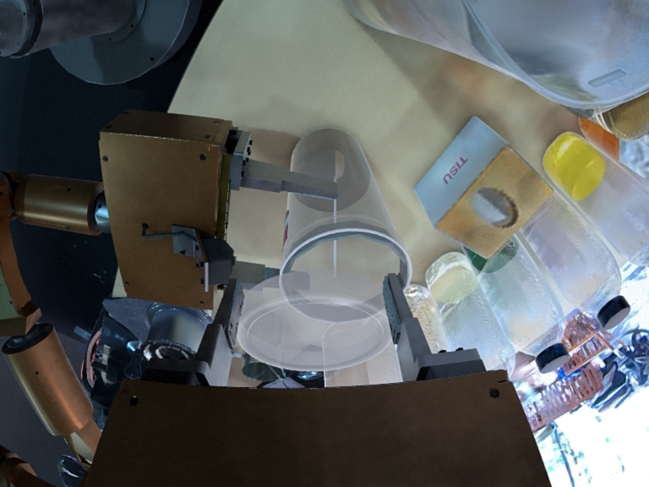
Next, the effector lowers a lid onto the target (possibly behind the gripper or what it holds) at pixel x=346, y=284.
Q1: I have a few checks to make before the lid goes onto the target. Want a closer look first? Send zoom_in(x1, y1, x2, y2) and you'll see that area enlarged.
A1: zoom_in(110, 80, 480, 450)
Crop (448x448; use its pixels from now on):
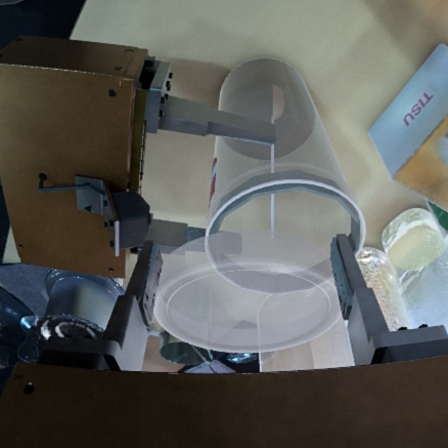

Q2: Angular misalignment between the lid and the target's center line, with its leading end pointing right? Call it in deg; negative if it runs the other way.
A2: +2

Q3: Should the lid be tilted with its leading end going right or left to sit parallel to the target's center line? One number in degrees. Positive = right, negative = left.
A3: -2

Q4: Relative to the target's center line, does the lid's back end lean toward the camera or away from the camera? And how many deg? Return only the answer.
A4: 5° away

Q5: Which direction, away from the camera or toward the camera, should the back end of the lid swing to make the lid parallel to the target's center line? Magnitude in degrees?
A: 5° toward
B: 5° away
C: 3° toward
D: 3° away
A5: A

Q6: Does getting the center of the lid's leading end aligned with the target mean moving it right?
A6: yes
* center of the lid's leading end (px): [248, 288]
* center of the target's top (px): [286, 247]
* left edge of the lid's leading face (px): [159, 293]
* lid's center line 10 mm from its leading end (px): [248, 304]
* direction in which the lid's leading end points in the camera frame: [-0.04, -0.71, 0.70]
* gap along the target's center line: 28.5 mm
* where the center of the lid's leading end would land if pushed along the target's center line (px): [246, 249]
